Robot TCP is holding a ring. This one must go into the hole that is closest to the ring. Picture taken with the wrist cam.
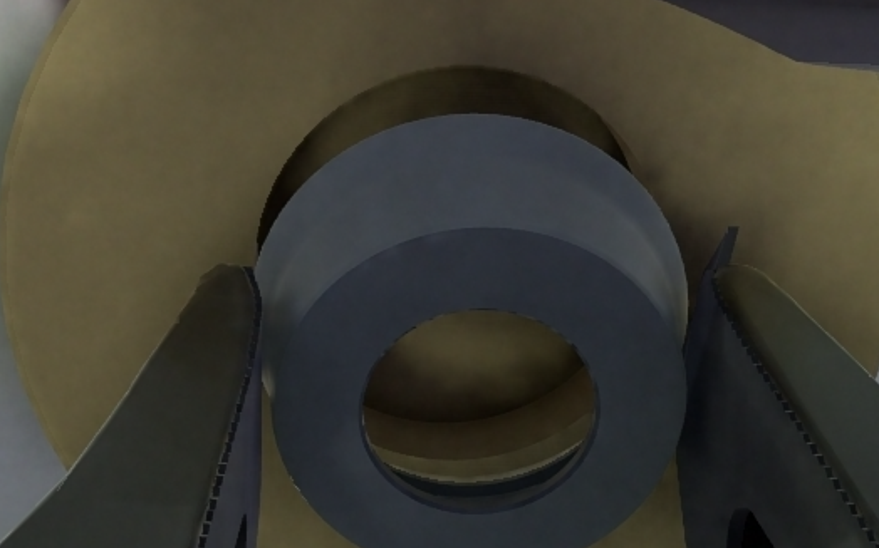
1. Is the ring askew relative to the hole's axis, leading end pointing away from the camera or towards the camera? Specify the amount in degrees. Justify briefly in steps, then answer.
If it were straight, the ring would be seen about 20° from end-on
It's seen about 28° from end-on
Its back end leans 28 - 20 = 8° away from the camera, so its leading end points towards the camera
Answer: Towards, 8 deg
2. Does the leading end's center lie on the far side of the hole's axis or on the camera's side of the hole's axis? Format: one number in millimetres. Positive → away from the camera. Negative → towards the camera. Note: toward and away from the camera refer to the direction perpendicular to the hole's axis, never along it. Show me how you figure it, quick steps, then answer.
Leading end at [467, 317], hole at [460, 271]
Gap along the axis ≈ 11.7 mm
Pushed straight in, it lands at [453, 277]
Its miss has a component of 3.3 px away from the camera
Scale that way ≈ 10.47 px/mm
Offset = 3.3 / 10.47 = 0.3 mm
Answer: 0.3
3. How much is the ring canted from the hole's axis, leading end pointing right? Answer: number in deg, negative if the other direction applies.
6
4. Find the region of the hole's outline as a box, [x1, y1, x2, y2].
[253, 65, 663, 460]
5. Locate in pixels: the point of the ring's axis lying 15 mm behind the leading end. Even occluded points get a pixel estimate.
[479, 413]
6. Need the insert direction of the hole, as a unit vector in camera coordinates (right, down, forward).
[-0.06, -0.31, 0.95]
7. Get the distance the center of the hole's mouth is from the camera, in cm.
12.9 cm
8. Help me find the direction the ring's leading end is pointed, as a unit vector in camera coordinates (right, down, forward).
[-0.01, -0.46, 0.89]
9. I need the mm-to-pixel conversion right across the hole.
11.0
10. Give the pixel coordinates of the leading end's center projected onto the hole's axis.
[475, 311]
